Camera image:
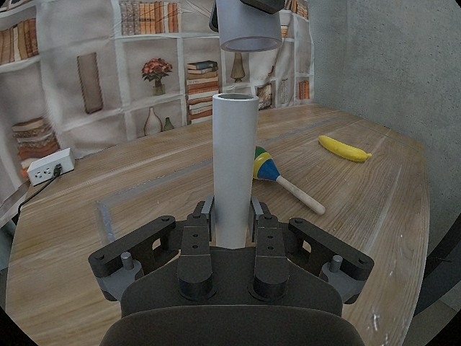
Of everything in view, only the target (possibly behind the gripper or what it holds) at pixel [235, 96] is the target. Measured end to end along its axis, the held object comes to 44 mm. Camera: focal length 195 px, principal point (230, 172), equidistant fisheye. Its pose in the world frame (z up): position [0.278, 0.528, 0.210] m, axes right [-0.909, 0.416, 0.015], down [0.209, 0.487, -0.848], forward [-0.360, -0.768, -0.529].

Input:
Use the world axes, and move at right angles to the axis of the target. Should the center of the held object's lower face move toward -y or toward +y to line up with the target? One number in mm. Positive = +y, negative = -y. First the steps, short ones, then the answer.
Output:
Move to the right ≈ -7.9 mm, along [-0.88, 0.47, 0.00]
Move away from the viewer ≈ -0.1 mm, along [-0.47, -0.88, 0.00]
y: -7.9 × 0.47 + -0.1 × -0.88 = -3.6 mm
Final answer: -3.6

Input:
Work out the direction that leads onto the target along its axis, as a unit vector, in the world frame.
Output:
[0.00, 0.00, -1.00]

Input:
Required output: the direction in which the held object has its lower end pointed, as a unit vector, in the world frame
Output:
[-0.01, 0.20, -0.98]

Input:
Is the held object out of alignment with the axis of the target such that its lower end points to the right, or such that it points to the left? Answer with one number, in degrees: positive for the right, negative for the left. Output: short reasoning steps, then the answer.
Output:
Lower end at (251, 46)
20 mm back along its center line: (248, 14)
If it were straight, that would be at (252, 12)
The difference has a component of 3.8 px to the left
At about 1.84 px/mm, that's 3.8 / 1.84 = 2.1 mm
Its top leans asin(2.1 / 20) = 6° that way, so its lower end points to the right
Final answer: 6

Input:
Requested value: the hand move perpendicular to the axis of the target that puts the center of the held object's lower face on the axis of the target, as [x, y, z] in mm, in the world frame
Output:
[7.0, -3.6, 0.0]

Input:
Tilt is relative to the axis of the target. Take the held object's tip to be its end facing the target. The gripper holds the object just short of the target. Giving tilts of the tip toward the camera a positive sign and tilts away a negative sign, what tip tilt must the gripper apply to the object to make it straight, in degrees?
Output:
-10°

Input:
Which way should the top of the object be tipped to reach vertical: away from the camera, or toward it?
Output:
toward
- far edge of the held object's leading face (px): (250, 52)
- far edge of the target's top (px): (236, 92)
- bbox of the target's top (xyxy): [212, 92, 259, 100]
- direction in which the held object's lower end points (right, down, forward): [0.08, 0.93, 0.37]
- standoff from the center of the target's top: 29.3 mm
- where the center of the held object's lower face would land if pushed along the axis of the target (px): (249, 96)
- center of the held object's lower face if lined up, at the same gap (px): (236, 45)
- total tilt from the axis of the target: 11 degrees
